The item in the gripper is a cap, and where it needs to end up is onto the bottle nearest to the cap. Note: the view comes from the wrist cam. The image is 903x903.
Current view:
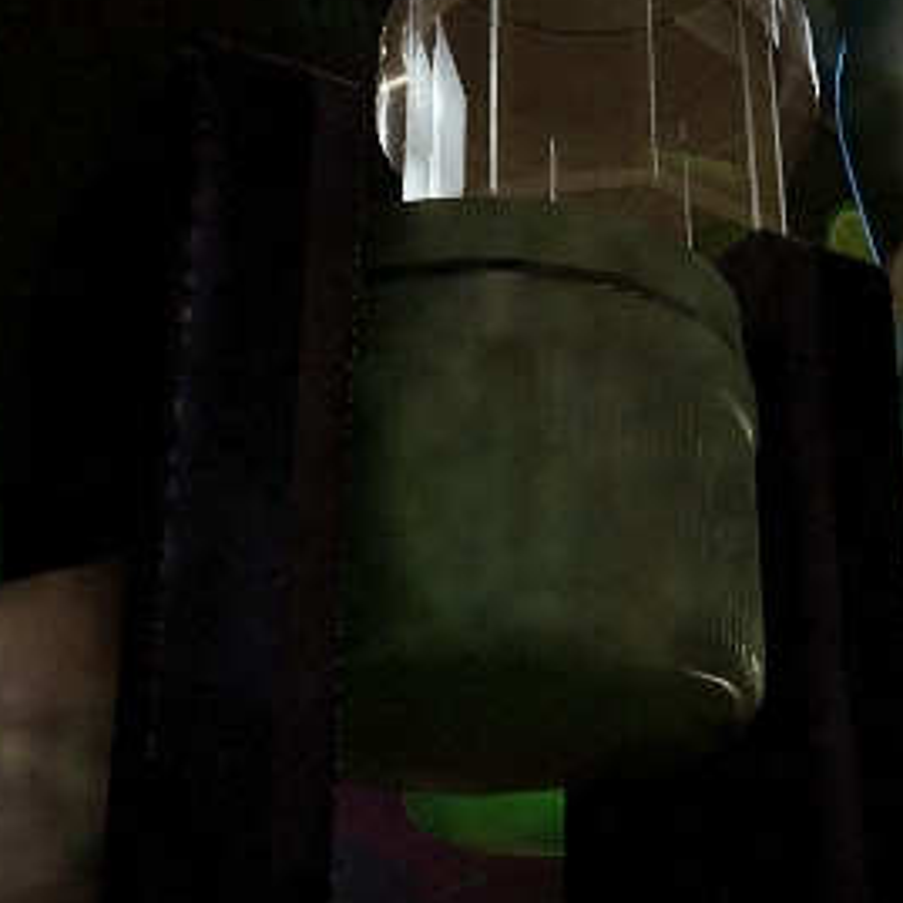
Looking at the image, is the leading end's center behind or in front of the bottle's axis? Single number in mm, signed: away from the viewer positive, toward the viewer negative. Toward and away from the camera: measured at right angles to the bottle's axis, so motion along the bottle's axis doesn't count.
-4

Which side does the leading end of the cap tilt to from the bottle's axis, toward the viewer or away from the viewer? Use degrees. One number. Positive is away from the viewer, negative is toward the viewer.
-4

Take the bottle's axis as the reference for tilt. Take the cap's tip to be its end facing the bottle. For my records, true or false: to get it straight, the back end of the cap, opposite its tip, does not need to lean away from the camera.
True

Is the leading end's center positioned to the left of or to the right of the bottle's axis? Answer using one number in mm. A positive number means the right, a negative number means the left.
-6

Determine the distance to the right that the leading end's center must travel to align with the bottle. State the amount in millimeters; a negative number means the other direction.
6

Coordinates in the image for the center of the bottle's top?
(601, 283)

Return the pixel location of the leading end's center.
(484, 328)

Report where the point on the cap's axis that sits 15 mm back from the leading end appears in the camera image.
(483, 619)

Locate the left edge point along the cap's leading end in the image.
(226, 330)

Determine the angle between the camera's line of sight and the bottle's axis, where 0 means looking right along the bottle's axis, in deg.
57

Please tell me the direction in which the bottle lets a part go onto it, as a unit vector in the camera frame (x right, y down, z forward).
[-0.03, -0.85, 0.52]

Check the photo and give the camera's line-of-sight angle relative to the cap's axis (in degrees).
62

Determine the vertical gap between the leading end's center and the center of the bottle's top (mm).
5

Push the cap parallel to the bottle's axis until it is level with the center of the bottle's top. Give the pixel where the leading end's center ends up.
(485, 245)
